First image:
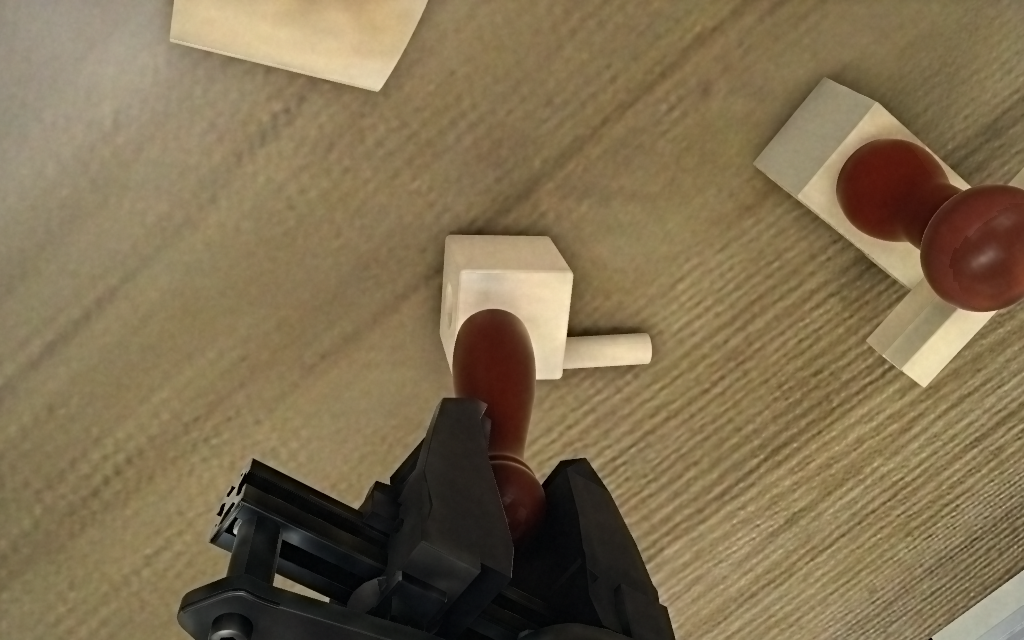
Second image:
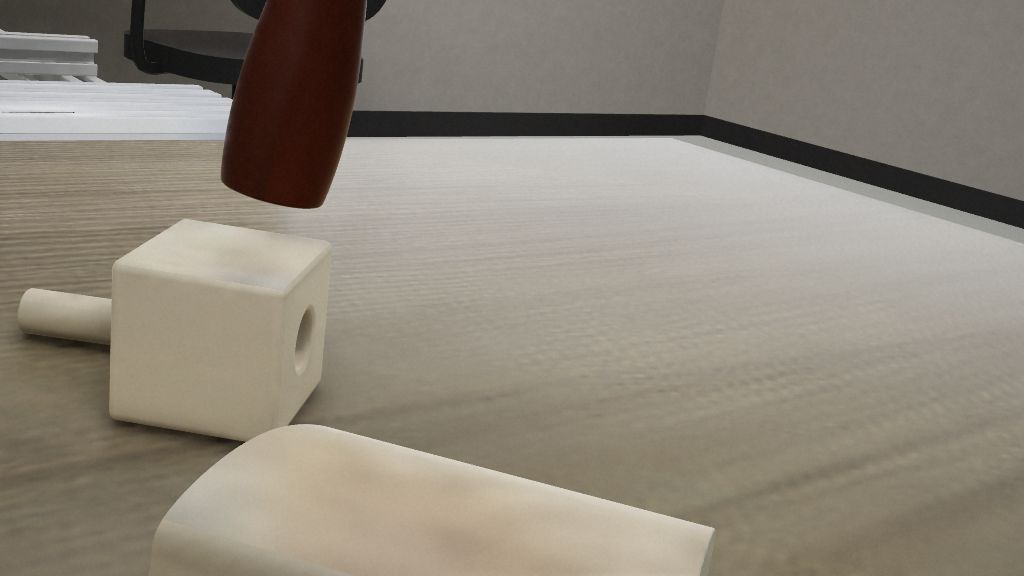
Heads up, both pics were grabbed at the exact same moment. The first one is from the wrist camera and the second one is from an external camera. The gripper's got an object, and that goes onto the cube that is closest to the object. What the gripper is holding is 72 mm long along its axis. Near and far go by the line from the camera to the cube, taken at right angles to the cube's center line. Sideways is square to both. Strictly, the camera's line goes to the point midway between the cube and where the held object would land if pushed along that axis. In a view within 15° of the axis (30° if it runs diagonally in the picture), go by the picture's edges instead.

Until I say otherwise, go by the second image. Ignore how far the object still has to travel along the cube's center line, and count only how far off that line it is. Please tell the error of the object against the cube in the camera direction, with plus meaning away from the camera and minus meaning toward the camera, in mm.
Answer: -4.9 mm
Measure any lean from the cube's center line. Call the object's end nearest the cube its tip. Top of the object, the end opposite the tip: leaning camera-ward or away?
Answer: Away
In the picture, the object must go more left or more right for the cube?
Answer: More left
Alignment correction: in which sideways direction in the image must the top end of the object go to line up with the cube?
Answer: Left
